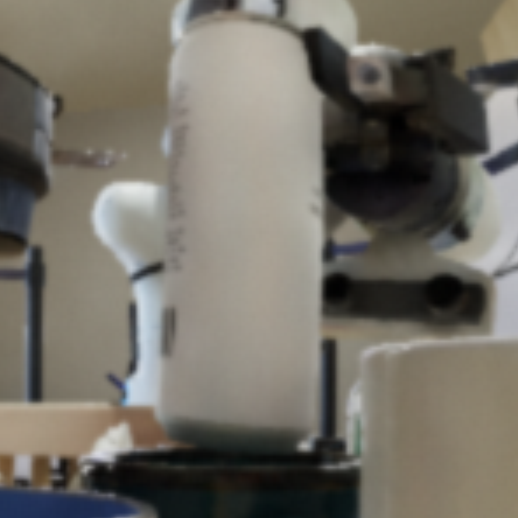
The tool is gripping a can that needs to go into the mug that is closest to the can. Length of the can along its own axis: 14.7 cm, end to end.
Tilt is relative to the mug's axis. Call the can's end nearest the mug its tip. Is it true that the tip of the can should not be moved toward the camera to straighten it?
No
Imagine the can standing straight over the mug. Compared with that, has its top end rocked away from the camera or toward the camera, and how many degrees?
Toward the camera, 2 degrees.
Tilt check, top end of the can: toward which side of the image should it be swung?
Left
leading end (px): [231, 444]
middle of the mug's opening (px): [229, 457]
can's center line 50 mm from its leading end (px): [244, 298]
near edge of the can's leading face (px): [231, 452]
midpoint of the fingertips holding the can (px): [237, 63]
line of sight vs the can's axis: 84°
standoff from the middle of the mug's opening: 4.6 mm
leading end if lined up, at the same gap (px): [229, 444]
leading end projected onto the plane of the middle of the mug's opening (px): [231, 457]
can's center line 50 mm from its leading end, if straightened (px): [231, 299]
